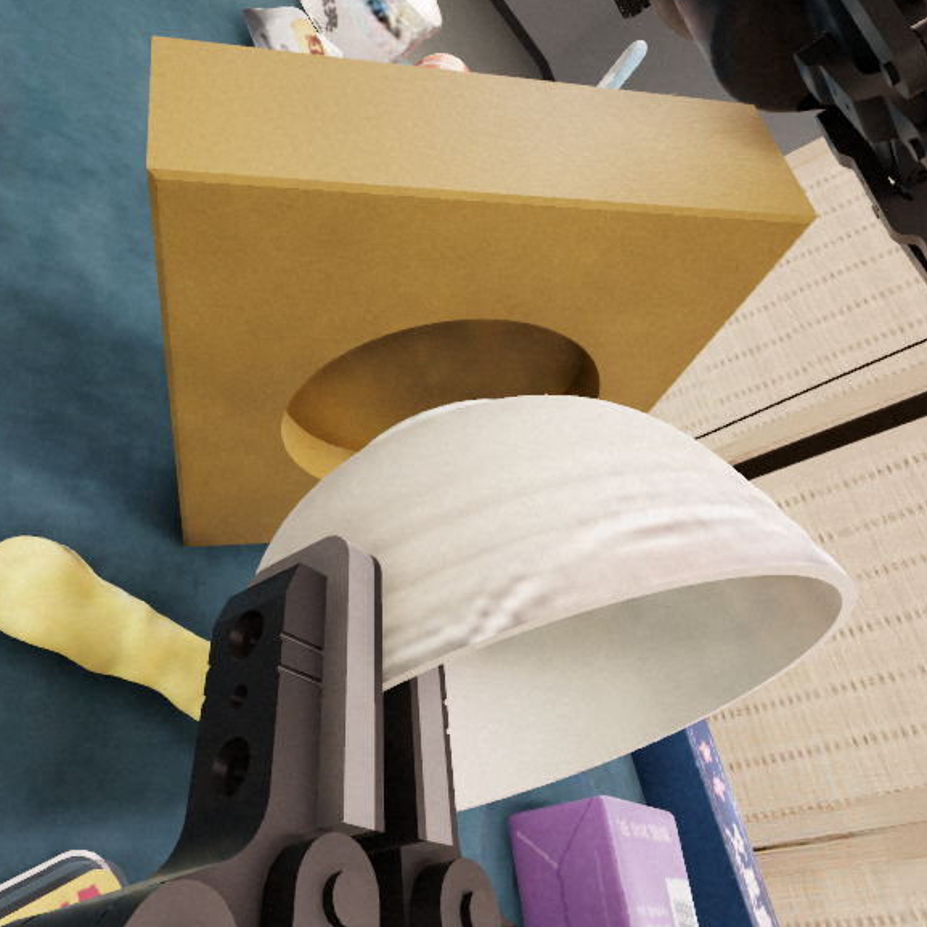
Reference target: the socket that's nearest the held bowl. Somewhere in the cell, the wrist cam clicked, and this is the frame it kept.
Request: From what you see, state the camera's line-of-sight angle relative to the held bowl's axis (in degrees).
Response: 59 deg
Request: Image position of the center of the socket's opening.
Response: (442, 421)
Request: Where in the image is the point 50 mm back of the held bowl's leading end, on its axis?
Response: (524, 678)
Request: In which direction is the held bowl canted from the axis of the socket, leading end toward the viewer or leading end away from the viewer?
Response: away
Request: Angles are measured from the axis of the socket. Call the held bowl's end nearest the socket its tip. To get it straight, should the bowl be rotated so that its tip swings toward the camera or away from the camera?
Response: Toward the camera
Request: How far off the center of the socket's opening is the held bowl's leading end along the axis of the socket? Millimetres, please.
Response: 23.8 mm
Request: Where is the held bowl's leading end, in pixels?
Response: (446, 471)
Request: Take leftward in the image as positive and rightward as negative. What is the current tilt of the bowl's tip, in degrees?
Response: 8°
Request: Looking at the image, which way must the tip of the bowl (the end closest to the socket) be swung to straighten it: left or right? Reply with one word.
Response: right
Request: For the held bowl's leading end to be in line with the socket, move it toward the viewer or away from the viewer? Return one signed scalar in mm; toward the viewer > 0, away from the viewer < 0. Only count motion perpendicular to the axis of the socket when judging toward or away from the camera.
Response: -17.5
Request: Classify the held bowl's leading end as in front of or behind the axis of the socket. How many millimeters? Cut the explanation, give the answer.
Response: in front, 17.5 mm
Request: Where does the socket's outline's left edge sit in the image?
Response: (287, 451)
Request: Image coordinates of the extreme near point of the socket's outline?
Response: (424, 324)
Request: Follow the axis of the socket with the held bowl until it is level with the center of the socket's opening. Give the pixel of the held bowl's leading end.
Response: (430, 387)
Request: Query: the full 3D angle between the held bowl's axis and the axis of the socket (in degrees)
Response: 10 deg
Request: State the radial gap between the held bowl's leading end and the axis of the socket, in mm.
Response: 17.6 mm
